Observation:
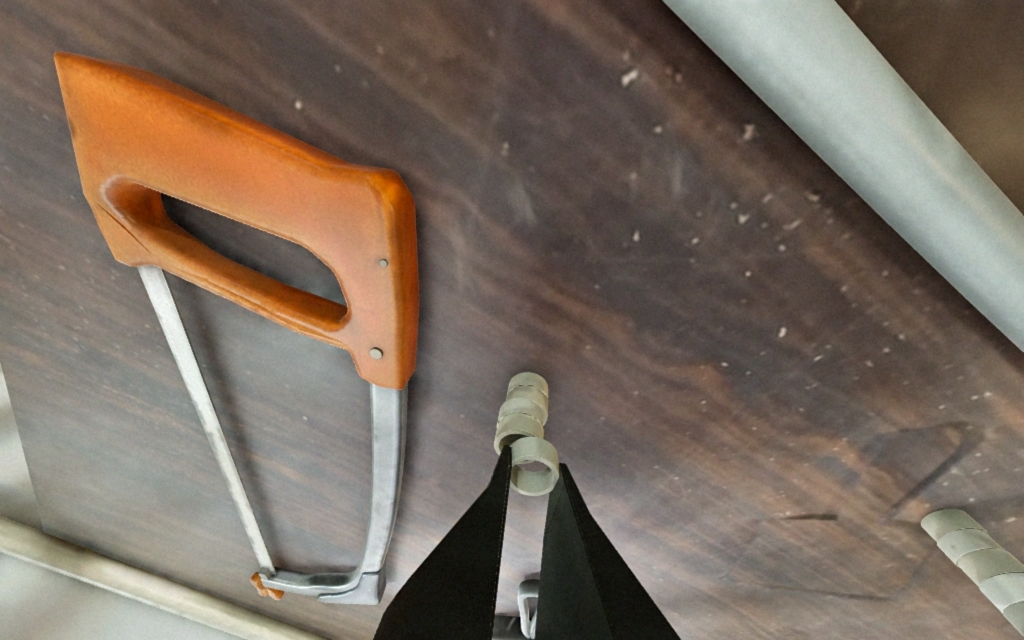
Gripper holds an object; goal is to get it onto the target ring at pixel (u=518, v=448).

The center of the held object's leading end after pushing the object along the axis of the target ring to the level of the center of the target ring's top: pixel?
[532, 449]

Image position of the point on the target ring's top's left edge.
[493, 445]

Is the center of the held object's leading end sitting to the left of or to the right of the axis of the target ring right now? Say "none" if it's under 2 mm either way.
right

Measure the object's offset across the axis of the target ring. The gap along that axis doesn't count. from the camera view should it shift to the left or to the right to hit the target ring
to the left

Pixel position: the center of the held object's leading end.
[532, 456]

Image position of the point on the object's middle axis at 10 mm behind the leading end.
[531, 476]

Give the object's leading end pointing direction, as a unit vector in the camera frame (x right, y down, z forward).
[0.09, -0.38, 0.92]

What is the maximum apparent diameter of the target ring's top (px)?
49 px

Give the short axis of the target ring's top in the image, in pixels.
34 px

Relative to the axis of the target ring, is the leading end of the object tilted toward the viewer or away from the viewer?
away

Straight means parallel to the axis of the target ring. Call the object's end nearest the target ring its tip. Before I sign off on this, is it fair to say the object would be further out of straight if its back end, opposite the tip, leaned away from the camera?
No

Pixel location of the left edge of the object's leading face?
[507, 453]

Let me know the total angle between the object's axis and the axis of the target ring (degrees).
6°
